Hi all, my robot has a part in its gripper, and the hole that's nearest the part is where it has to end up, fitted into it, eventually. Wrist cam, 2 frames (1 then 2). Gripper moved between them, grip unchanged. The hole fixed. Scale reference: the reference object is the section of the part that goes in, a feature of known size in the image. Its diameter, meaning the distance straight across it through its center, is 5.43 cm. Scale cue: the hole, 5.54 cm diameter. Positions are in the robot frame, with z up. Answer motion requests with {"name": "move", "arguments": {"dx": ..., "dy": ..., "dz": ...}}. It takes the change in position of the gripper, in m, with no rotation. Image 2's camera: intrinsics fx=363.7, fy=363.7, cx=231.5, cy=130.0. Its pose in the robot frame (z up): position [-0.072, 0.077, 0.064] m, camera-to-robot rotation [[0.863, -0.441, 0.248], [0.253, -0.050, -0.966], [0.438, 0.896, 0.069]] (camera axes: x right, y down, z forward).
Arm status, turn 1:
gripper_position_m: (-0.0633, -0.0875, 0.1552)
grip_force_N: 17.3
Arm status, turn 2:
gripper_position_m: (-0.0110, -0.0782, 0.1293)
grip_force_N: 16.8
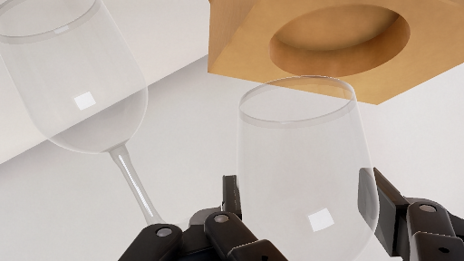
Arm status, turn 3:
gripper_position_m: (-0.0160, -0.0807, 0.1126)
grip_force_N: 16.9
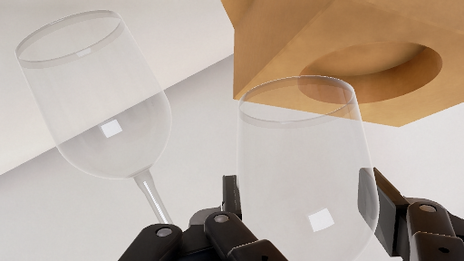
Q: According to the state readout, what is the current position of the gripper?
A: (-0.0160, -0.0807, 0.1126)
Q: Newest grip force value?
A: 16.9 N
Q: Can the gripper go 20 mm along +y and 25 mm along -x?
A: {"name": "move", "arguments": {"dx": -0.0250, "dy": 0.0200, "dz": 0.0000}}
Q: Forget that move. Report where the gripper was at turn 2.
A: (-0.0110, -0.0782, 0.1293)
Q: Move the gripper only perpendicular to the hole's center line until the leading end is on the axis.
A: {"name": "move", "arguments": {"dx": 0.0205, "dy": 0.0237, "dz": 0.0054}}
